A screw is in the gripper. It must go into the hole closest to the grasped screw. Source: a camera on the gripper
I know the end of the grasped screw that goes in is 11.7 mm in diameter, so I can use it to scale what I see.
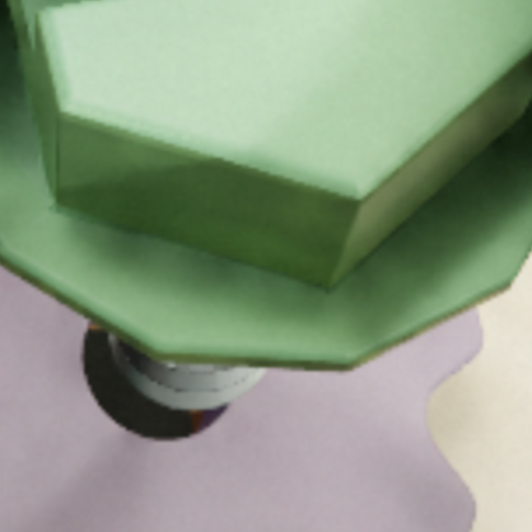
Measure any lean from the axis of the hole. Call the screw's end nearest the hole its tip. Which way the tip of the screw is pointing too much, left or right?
It points too much to the right.
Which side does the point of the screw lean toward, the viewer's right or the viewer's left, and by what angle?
The viewer's right, 12°
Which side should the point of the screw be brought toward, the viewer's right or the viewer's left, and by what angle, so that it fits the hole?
The viewer's left, 12°
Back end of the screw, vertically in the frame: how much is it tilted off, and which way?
3°, up
